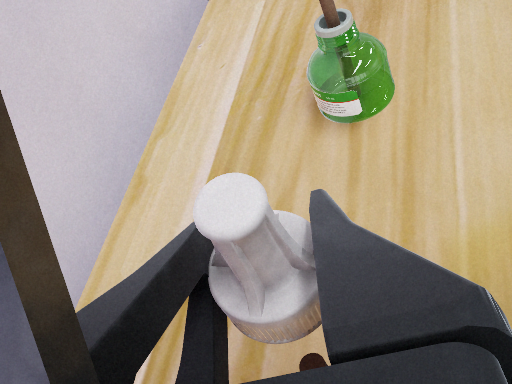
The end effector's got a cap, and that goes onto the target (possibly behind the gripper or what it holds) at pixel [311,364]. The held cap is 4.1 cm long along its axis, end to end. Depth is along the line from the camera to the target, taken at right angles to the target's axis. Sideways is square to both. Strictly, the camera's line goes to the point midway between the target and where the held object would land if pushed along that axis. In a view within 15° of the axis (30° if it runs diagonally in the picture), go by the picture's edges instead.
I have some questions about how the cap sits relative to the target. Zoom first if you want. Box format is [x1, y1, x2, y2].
[110, 124, 370, 384]
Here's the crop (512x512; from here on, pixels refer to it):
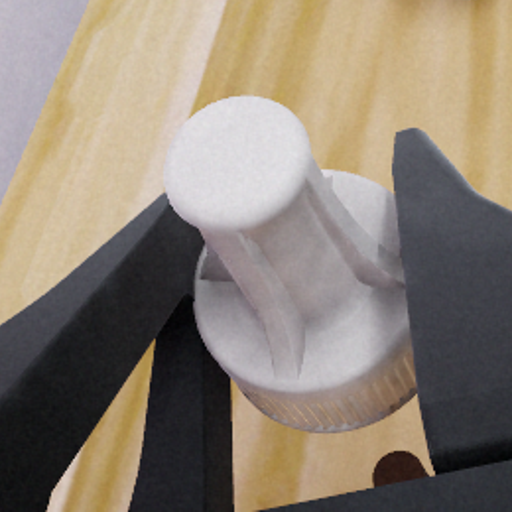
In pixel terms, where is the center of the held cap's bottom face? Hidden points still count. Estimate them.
[334, 319]
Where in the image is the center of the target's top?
[397, 473]
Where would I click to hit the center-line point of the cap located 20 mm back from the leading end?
[290, 249]
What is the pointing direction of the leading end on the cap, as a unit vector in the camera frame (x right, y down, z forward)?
[0.28, 0.53, 0.80]
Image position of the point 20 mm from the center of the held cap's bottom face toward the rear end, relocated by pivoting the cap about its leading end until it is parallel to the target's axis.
[277, 227]
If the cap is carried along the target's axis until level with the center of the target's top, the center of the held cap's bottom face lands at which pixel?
[389, 407]
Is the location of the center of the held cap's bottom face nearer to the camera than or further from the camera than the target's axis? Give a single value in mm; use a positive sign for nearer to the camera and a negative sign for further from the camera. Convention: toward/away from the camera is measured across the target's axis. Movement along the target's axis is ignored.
-9.3
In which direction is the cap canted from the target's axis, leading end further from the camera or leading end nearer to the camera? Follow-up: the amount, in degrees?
11 deg further
